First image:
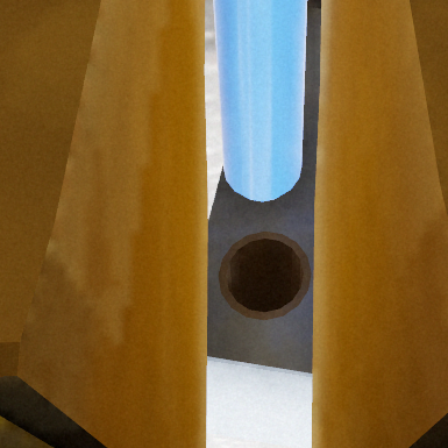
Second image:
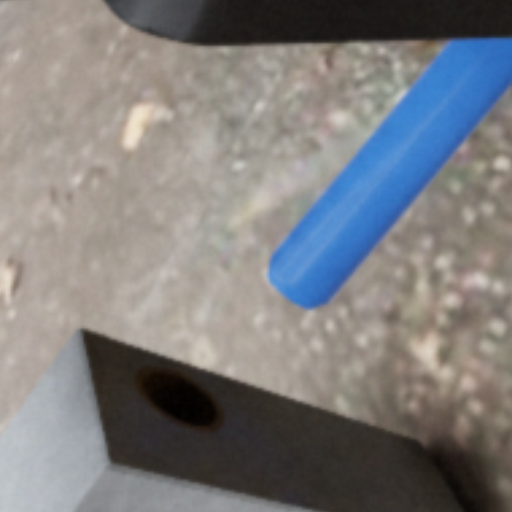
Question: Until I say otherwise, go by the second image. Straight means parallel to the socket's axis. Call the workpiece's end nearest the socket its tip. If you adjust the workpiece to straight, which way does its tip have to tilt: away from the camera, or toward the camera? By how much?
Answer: Away from the camera, 2 degrees
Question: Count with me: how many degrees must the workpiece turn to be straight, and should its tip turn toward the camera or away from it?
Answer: 2 degrees, away from the camera.
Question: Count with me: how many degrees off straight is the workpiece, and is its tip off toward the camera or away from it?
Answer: 2 degrees, toward the camera.
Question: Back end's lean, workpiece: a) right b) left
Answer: a
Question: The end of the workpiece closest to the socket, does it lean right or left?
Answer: It leans left.
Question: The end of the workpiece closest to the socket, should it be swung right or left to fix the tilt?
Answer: It should be swung right.
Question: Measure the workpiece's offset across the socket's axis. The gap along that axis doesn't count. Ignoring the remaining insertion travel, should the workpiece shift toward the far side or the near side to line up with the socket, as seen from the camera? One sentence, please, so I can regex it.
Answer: It should shift toward the near side.
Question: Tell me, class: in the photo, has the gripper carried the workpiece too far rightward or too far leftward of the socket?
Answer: It has carried it too far rightward.
